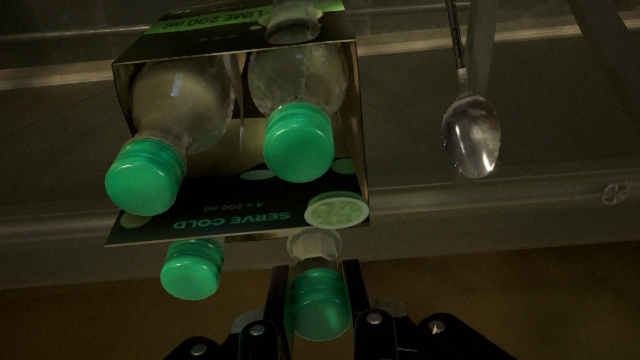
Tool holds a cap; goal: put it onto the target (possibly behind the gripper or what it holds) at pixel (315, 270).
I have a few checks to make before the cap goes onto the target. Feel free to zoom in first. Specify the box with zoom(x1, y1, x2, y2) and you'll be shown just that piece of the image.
zoom(260, 240, 370, 350)
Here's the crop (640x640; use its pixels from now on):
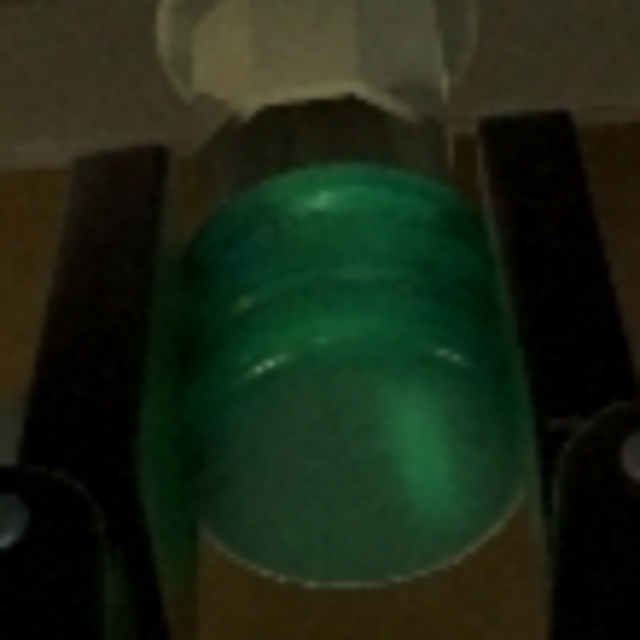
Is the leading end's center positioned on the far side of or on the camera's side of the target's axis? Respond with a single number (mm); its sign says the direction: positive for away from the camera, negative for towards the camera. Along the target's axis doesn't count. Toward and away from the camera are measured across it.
3.4
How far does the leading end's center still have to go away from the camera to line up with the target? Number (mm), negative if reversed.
-3.4
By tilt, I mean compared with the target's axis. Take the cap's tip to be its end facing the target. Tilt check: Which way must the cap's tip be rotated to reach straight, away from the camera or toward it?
The tip must be rotated 5.7° toward the camera.
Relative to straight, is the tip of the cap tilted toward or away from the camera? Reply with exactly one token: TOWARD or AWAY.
AWAY
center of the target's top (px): (324, 175)
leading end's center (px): (342, 290)
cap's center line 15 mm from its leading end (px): (351, 448)
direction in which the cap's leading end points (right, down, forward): [-0.05, -0.50, 0.87]
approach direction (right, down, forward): [-0.04, -0.58, 0.81]
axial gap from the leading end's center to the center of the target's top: 8.2 mm
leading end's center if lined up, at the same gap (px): (328, 259)
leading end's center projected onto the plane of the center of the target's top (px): (337, 206)
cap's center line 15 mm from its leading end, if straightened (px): (351, 463)
